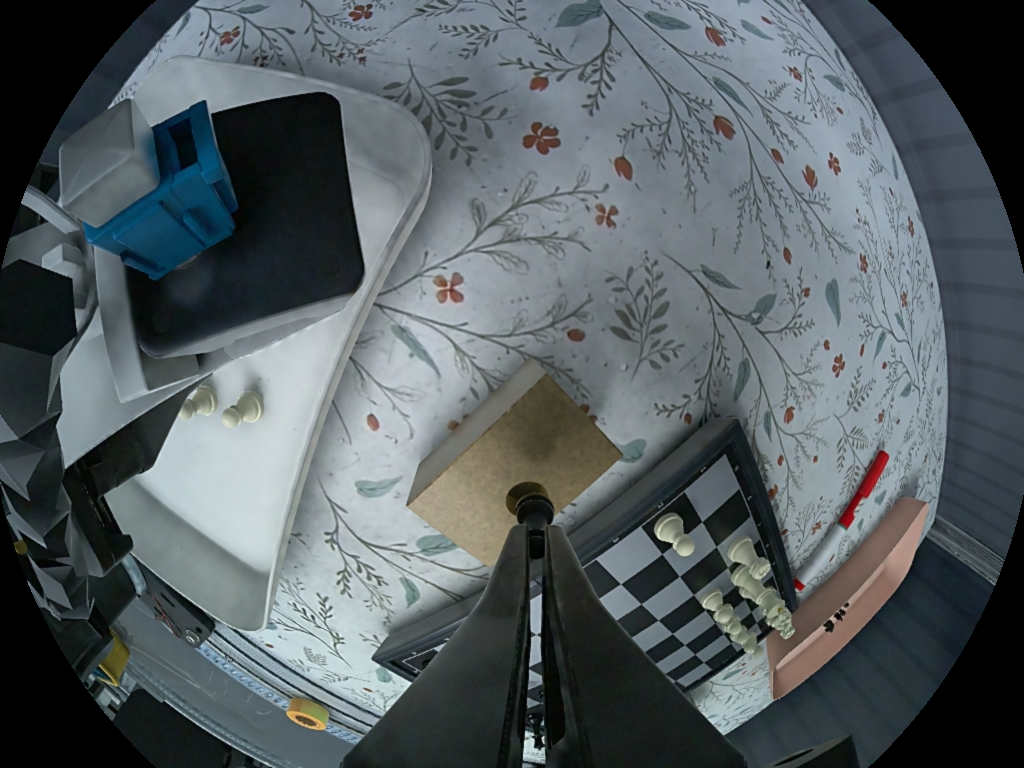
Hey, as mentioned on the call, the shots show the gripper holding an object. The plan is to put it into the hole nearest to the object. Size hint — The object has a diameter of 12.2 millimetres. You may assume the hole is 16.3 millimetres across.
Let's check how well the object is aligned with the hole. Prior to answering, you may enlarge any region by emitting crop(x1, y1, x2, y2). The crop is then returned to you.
crop(440, 400, 610, 570)
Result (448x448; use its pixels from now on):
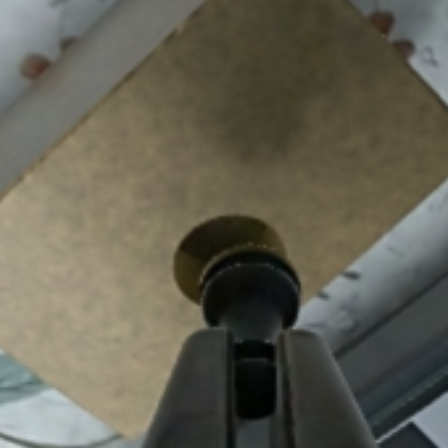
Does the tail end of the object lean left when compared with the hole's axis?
yes
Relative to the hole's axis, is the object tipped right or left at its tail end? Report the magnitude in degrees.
left, 7°
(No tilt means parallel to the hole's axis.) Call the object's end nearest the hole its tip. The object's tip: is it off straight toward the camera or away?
Away, by 3°.
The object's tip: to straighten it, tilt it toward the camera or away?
Toward, by 3°.
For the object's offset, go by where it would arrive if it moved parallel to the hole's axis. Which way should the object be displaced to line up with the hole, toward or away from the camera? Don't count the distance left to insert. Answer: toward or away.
away
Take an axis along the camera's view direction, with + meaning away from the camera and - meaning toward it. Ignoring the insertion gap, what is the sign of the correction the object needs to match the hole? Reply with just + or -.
+
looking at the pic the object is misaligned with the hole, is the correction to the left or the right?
to the left
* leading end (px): x=250, y=285
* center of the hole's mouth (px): x=230, y=264
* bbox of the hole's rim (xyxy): [172, 215, 286, 310]
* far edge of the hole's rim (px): x=242, y=308
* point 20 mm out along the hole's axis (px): x=251, y=346
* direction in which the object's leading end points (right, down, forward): [0.04, -0.22, 0.98]
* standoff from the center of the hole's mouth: 18 mm
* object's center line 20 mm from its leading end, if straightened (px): x=279, y=386
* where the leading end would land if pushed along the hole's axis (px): x=230, y=216
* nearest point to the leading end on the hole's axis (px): x=249, y=337
